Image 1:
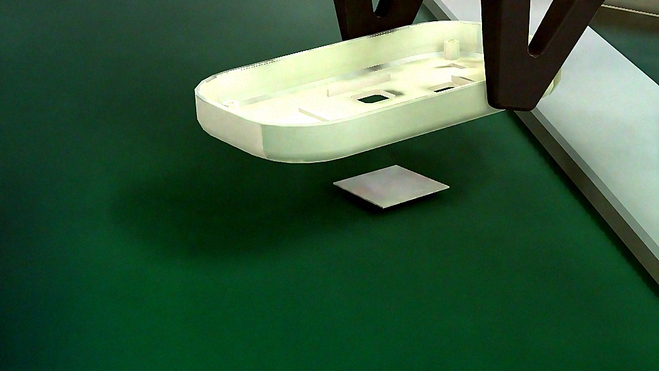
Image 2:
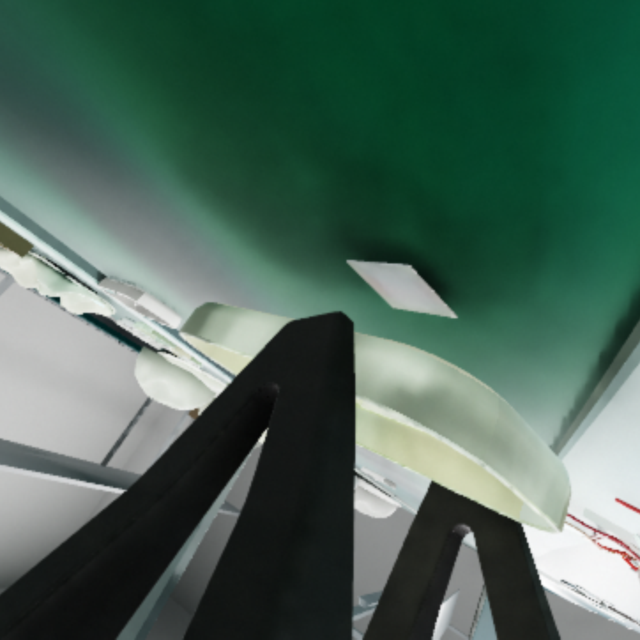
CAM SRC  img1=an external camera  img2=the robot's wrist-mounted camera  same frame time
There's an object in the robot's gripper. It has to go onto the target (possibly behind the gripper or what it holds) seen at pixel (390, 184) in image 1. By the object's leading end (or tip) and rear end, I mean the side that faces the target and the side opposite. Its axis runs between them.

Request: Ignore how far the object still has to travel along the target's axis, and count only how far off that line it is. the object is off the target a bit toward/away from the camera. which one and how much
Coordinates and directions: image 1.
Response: toward, 2.6 mm
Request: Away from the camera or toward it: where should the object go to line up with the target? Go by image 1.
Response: Away from it
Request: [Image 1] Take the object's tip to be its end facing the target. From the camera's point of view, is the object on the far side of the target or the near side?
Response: The near side
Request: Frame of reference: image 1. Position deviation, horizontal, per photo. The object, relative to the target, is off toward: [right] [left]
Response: Left
